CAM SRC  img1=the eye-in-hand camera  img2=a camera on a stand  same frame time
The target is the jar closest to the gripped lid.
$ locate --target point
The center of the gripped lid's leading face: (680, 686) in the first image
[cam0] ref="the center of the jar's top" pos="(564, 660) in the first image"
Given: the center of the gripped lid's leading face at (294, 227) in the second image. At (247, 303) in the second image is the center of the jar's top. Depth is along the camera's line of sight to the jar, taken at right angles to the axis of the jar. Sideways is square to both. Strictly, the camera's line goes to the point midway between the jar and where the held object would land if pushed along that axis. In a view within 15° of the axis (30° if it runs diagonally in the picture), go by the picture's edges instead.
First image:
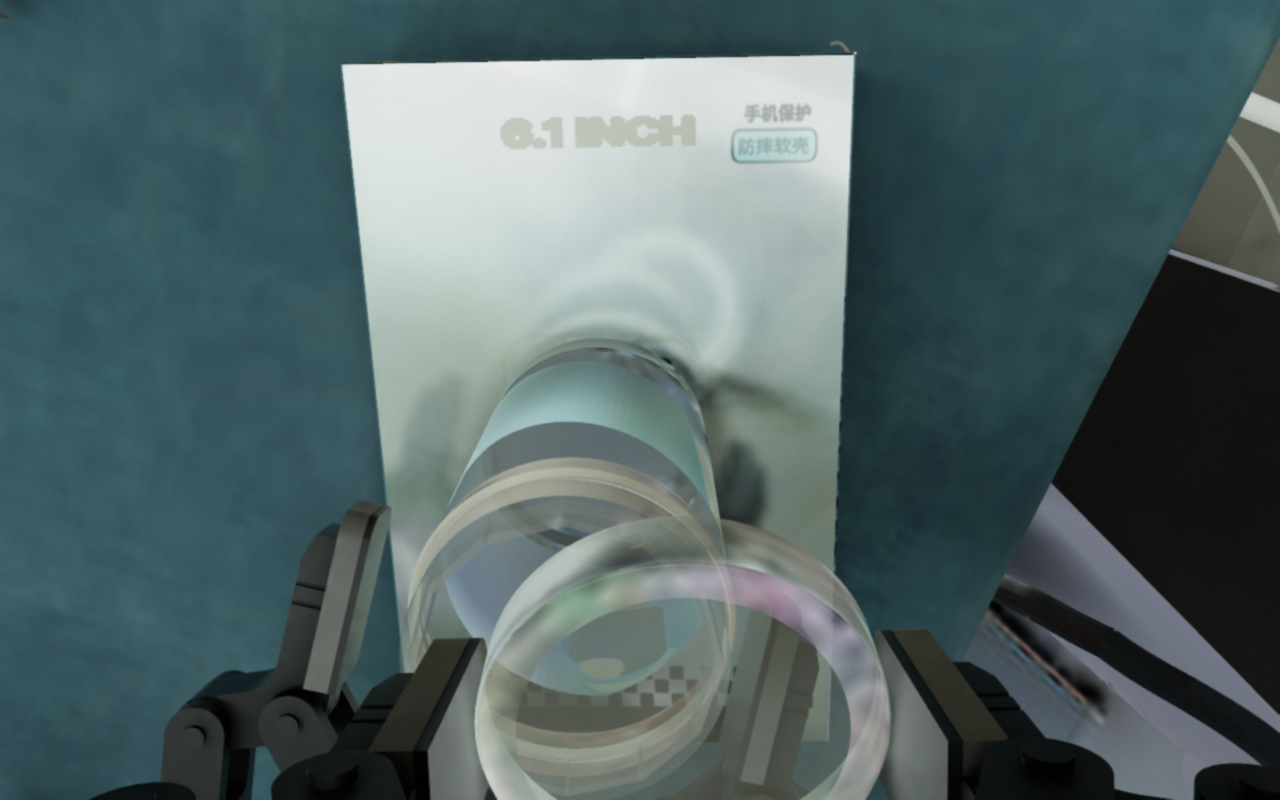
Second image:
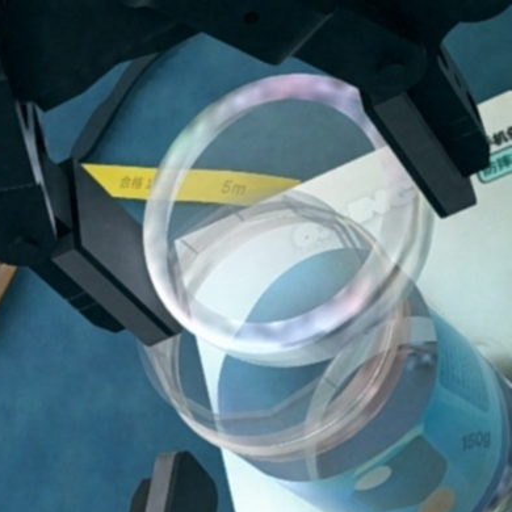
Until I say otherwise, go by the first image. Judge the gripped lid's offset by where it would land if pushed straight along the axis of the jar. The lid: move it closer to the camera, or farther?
Farther
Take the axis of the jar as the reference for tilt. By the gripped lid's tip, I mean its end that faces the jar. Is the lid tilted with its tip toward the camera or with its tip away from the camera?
It's tilted 5.5° with its tip toward the camera.
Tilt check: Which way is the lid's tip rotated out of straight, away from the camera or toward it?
The tip is rotated 5.5° toward the camera.
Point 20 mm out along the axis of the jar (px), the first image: (553, 739)
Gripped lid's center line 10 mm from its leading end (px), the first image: (683, 735)
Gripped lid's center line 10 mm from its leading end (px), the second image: (274, 211)
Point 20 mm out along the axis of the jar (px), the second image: (203, 266)
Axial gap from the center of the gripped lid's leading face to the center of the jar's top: 13.4 mm
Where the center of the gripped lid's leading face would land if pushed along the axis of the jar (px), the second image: (322, 253)
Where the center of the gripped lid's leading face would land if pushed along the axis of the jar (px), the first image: (678, 637)
